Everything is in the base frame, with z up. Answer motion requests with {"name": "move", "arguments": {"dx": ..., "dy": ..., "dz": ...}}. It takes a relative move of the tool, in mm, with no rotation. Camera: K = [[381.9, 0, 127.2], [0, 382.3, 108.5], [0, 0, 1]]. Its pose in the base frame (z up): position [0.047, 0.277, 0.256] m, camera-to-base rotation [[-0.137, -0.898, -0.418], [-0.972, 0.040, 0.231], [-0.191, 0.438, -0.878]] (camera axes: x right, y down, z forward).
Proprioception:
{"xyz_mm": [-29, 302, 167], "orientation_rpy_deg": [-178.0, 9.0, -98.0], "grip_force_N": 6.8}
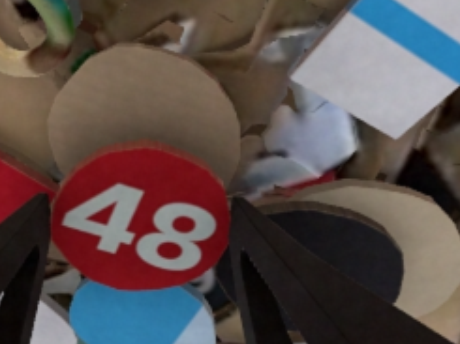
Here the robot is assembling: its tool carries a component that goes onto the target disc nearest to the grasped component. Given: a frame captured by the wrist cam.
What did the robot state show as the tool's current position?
[-29, 302, 167]

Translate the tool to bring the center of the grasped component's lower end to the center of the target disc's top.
{"name": "move", "arguments": {"dx": 22, "dy": -3, "dz": -8}}

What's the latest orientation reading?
[-178.0, 9.0, -98.0]
